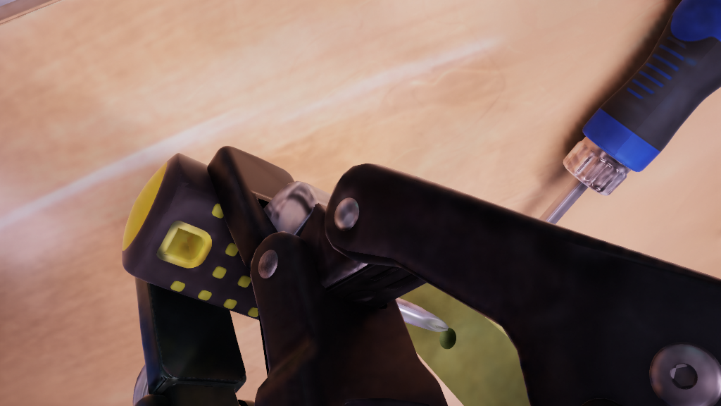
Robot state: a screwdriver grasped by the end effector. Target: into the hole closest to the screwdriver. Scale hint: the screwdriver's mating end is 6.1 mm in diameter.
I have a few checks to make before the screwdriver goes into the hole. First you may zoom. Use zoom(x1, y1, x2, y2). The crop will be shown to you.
zoom(390, 280, 490, 380)
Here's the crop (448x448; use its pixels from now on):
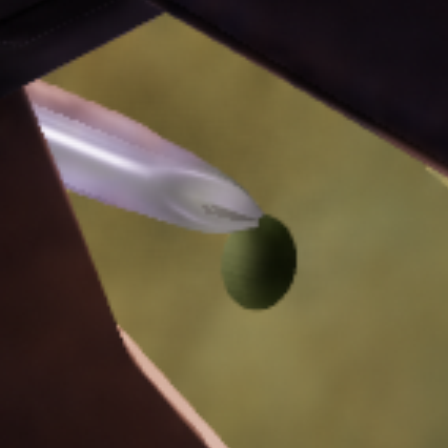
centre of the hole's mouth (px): [258, 262]
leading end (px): [255, 217]
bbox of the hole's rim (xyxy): [221, 214, 296, 310]
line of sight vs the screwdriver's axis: 49°
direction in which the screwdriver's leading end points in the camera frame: [0.79, 0.40, 0.45]
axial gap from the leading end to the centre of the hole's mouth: 1.7 mm
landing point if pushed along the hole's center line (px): [270, 221]
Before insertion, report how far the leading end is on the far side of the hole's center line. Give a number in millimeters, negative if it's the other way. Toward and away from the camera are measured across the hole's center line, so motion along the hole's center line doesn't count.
-0.3
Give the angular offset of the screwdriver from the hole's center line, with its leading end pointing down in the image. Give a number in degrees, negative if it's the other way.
5
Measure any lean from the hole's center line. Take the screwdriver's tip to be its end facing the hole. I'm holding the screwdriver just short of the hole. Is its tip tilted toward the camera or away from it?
Toward the camera.
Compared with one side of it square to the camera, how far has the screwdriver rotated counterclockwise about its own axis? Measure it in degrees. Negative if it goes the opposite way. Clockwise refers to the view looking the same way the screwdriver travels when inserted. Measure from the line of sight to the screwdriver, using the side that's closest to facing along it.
-7
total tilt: 10°
